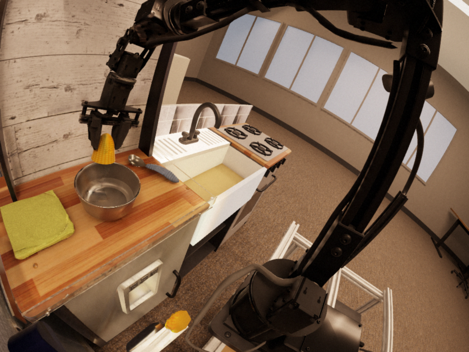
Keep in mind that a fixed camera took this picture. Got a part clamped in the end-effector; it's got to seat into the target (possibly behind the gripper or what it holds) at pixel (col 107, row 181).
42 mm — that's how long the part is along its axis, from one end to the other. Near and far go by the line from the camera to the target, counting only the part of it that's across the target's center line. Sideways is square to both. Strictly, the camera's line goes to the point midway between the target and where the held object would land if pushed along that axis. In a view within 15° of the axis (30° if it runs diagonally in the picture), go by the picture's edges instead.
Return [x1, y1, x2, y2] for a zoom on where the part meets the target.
[50, 100, 170, 220]
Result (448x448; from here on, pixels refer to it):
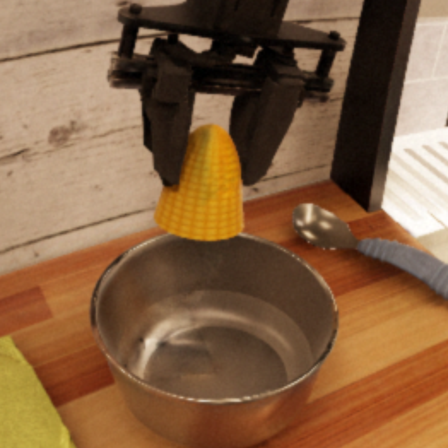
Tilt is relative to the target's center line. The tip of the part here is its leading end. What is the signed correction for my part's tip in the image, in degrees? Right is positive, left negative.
6°
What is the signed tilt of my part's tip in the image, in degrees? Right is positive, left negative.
-6°
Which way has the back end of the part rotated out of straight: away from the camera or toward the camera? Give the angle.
Away from the camera, 11°
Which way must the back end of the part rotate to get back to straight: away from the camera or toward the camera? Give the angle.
Toward the camera, 11°
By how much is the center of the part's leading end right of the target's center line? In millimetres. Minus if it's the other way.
-7.2
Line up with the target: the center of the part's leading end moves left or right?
right
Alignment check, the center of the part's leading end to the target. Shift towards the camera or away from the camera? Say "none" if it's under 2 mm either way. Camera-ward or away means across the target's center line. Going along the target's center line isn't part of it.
towards
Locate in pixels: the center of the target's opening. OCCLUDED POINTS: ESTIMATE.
(213, 303)
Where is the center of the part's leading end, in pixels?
(198, 220)
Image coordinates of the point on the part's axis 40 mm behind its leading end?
(212, 128)
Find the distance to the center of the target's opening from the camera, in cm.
35.4 cm
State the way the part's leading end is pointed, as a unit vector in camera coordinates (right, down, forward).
[-0.35, 0.89, 0.31]
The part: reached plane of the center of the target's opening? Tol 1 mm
no
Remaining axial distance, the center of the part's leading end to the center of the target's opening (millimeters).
37.3 mm
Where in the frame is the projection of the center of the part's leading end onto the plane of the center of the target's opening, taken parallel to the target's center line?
(198, 289)
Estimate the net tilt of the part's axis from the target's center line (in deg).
12°
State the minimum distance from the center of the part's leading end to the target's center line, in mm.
12.0 mm
